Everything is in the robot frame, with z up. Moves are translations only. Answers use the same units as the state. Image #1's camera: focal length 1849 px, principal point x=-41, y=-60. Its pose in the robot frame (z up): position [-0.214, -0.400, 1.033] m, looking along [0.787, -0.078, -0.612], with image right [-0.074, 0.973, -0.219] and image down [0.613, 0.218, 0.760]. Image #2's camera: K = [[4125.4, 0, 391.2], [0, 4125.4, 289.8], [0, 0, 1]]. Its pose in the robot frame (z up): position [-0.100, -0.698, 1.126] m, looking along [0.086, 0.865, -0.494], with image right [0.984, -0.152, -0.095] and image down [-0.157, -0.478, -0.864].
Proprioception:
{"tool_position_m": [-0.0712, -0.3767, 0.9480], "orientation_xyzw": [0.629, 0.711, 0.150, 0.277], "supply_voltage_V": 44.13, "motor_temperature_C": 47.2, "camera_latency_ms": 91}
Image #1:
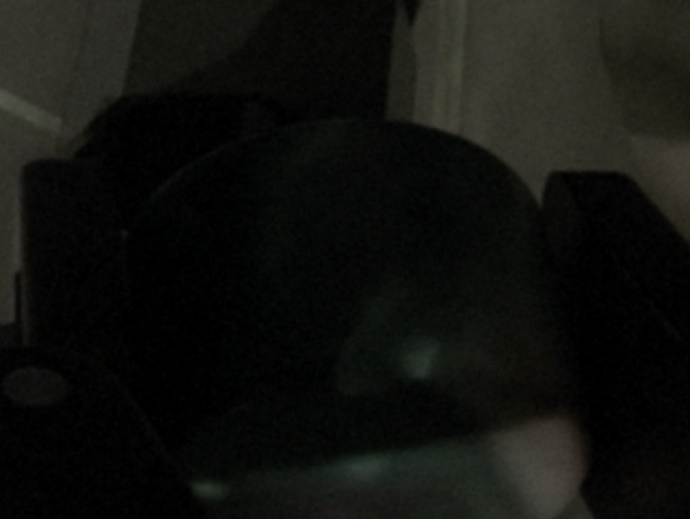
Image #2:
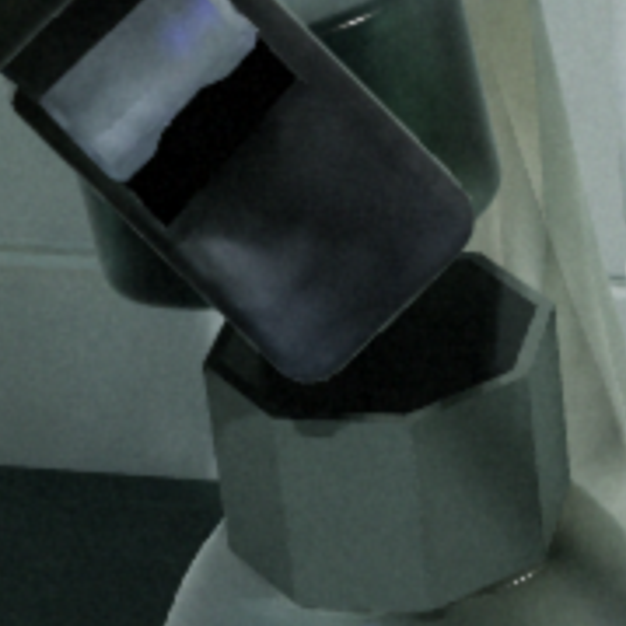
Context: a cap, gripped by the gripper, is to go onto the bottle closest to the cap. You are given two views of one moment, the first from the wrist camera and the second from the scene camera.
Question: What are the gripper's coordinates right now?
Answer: [-0.0712, -0.3767, 0.9480]
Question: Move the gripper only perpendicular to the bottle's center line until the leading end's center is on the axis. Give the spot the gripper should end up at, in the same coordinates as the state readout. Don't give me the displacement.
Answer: [-0.0663, -0.3848, 0.9480]
